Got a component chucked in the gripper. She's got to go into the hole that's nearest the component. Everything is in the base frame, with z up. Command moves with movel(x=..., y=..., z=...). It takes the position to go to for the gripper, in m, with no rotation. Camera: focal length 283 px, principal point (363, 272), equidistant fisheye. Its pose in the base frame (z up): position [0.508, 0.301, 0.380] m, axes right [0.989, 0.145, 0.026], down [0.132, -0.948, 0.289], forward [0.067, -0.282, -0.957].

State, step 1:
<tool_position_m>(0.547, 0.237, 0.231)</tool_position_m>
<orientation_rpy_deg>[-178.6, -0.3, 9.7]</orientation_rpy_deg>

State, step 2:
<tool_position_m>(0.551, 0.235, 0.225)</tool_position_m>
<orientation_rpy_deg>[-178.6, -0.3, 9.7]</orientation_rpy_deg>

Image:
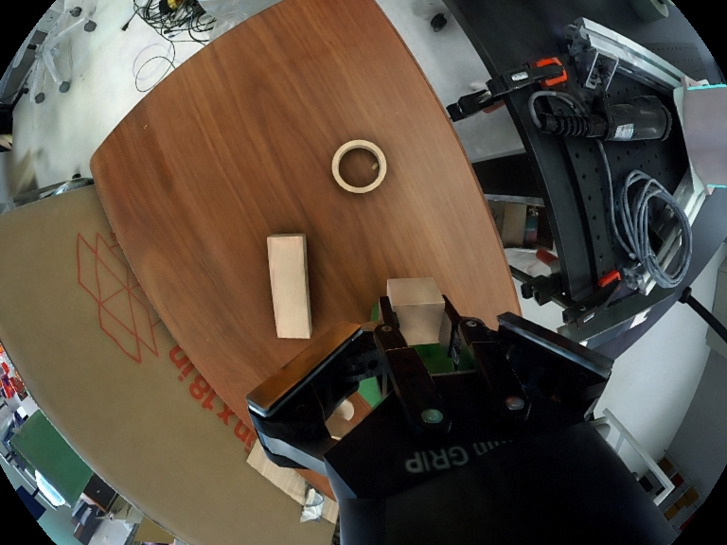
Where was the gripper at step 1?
(0.547, 0.237, 0.231)
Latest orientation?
[-178.6, -0.3, 9.7]
